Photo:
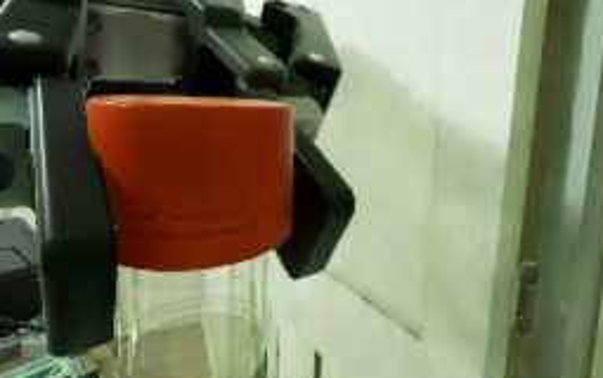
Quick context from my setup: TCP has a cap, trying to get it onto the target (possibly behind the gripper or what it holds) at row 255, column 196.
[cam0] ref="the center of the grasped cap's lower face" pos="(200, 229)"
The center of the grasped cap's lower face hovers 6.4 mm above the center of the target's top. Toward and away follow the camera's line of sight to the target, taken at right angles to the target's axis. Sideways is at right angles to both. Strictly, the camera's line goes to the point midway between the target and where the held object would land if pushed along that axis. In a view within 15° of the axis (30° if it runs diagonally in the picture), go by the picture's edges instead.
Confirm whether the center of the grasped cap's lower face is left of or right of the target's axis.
Right
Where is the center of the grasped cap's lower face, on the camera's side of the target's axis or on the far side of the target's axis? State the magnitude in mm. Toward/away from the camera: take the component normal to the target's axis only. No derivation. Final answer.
Camera's side, 4.1 mm
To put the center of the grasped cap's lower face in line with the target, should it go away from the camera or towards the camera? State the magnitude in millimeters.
Away, 4.1 mm
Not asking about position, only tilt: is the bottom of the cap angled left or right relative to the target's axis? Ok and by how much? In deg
0°
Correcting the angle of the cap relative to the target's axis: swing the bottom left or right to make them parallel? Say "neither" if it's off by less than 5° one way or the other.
neither
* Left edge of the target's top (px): (115, 263)
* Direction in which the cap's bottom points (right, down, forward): [-0.05, 0.99, 0.16]
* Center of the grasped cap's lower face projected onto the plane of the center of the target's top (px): (201, 264)
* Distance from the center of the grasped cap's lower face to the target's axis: 4.1 mm
